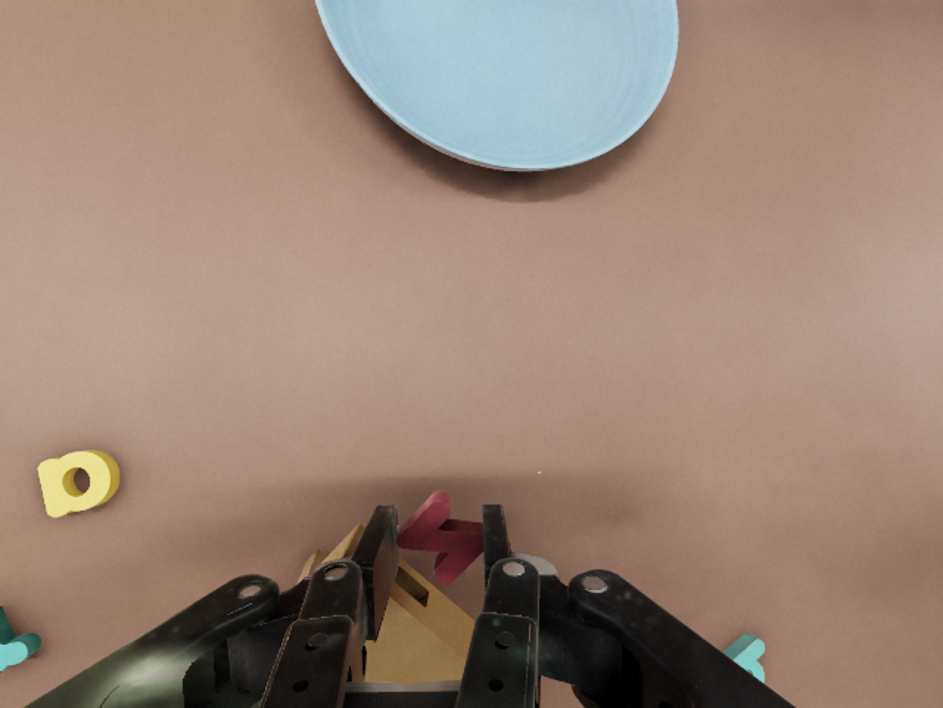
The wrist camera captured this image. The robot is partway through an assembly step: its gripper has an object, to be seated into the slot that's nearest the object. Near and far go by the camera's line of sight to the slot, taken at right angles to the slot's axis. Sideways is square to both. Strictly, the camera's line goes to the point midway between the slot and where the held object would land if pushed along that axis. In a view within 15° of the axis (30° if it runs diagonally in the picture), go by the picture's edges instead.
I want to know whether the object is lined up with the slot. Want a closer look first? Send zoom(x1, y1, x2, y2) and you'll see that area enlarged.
zoom(290, 490, 500, 700)
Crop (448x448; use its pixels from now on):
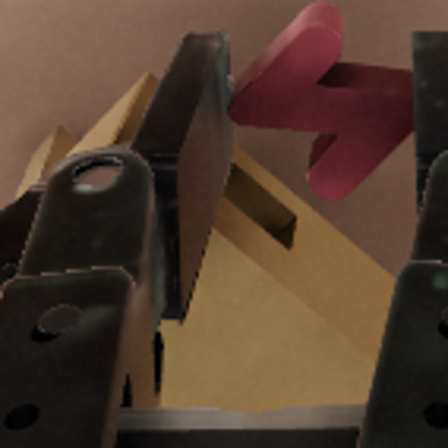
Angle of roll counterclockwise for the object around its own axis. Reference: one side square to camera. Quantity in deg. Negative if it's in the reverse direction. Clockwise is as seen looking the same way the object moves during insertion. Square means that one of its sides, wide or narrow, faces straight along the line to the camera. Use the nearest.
18
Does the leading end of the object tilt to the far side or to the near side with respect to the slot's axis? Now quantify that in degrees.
1 degree to the near side
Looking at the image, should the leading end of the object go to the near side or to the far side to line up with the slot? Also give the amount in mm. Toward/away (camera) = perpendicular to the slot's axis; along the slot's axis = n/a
10 mm to the far side
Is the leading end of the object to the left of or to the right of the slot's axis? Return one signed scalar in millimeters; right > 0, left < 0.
0
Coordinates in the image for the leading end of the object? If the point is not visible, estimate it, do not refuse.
[279, 147]
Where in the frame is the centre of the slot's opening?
[239, 188]
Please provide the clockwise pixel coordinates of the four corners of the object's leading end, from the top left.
[230, 90], [334, 175], [330, 208], [221, 118]
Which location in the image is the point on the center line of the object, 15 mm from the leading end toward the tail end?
[342, 83]
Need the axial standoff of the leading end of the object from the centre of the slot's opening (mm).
16
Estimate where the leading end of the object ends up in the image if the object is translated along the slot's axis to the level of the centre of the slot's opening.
[216, 211]
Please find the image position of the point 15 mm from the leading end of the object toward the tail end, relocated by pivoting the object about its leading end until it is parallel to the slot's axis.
[342, 84]
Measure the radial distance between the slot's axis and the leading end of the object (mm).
10
